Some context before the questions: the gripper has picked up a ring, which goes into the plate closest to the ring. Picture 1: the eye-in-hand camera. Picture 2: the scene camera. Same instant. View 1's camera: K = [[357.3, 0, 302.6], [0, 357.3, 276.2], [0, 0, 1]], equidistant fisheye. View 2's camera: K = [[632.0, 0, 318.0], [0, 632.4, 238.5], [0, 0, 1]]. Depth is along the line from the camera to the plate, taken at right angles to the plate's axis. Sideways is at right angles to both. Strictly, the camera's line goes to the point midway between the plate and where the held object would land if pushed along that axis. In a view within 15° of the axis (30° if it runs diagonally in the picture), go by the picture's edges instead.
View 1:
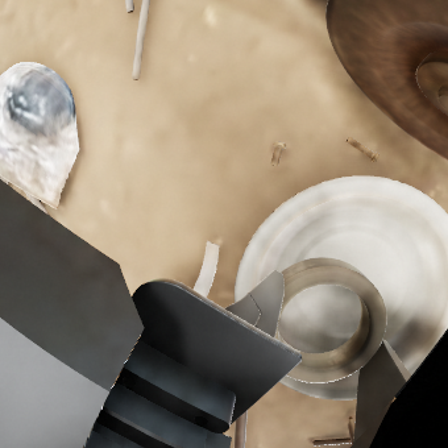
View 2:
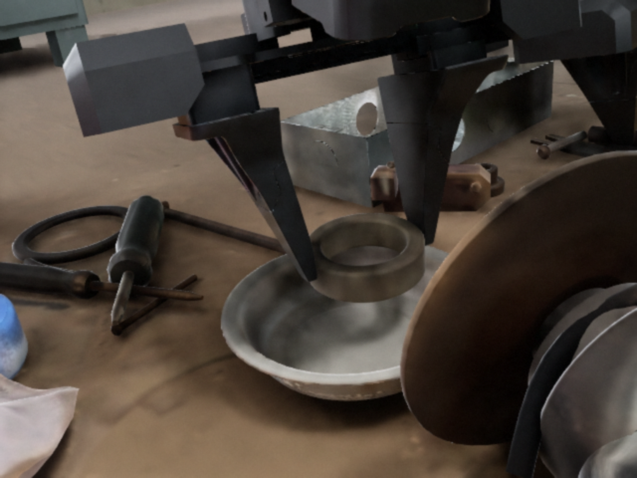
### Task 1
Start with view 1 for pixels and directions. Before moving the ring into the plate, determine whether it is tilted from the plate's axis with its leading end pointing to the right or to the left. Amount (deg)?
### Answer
4 deg left
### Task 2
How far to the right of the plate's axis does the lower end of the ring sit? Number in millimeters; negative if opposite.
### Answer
-18
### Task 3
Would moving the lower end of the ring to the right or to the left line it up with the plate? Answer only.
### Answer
Right
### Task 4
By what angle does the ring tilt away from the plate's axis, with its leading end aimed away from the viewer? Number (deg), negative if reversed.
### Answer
1
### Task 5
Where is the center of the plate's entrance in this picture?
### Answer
[360, 303]
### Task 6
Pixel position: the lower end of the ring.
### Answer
[318, 315]
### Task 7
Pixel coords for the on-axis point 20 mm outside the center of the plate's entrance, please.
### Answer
[372, 326]
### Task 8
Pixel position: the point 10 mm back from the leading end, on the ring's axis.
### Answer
[323, 325]
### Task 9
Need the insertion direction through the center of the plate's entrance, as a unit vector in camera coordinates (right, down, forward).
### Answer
[-0.08, -0.35, 0.93]
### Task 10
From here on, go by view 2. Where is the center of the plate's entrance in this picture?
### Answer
[352, 296]
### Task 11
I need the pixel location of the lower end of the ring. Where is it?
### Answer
[365, 269]
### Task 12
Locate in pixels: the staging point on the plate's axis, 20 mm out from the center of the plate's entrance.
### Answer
[347, 252]
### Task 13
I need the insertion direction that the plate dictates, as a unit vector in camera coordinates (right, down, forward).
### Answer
[0.11, 0.89, 0.44]
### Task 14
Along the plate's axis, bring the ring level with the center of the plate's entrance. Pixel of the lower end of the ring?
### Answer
[366, 274]
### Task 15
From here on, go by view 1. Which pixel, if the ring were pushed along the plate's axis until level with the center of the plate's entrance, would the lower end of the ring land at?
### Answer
[318, 312]
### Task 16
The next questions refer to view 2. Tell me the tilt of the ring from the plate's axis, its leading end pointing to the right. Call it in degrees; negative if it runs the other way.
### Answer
0
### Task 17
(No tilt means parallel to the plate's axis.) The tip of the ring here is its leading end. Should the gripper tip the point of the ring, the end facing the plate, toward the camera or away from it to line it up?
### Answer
Toward the camera
